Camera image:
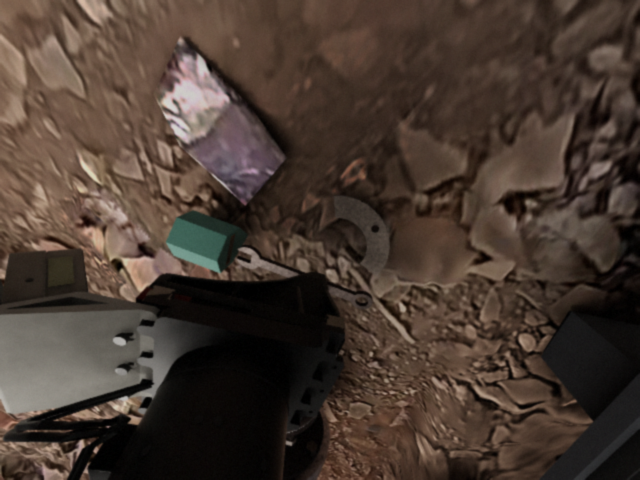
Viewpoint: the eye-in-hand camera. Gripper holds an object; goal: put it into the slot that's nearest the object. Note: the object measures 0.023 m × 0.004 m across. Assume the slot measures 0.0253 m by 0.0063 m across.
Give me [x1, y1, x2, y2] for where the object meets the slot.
[200, 220, 320, 340]
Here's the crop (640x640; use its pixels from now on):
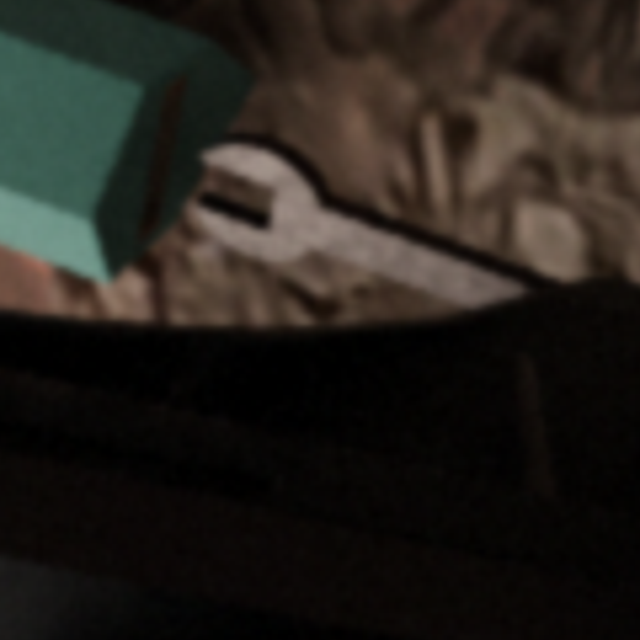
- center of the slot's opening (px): [161, 161]
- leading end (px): [202, 174]
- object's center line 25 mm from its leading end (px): [345, 229]
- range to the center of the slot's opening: 22.7 cm
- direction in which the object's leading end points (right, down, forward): [-0.94, -0.35, 0.02]
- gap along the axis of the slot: 6 mm
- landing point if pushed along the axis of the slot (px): [165, 161]
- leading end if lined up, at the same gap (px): [198, 175]
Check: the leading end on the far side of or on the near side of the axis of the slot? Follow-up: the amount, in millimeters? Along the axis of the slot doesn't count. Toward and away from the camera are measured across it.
Can't tell exactly from this view: probably between 5 mm to the near side and 6 mm to the far side. A closer look or another angle would help.
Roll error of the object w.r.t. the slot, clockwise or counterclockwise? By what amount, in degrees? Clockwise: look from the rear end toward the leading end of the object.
11 degrees counterclockwise
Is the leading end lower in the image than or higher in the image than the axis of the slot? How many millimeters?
0 mm
